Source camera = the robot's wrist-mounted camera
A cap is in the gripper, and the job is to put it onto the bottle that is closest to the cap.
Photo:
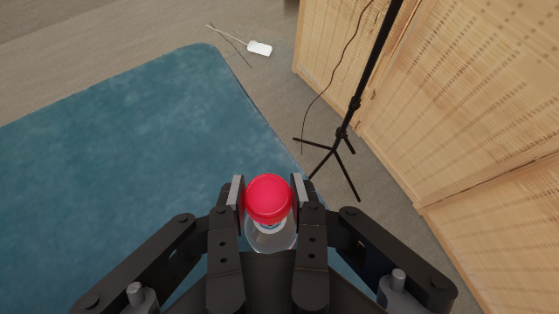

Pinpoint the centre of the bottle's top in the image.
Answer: (269,212)
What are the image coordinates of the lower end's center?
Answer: (268,201)
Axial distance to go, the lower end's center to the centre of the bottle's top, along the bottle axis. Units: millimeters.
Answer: Can't tell exactly when looking along the axis: probably 39 to 64 mm. A side view would settle it.
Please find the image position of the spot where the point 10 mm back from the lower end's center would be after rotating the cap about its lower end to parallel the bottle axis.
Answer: (267,197)
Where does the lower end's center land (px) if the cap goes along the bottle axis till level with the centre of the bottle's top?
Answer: (270,216)
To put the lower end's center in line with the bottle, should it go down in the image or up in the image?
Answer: Up
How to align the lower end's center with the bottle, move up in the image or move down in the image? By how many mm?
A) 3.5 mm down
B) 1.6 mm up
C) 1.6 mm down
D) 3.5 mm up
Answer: D
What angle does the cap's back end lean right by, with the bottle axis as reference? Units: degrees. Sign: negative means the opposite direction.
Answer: 1
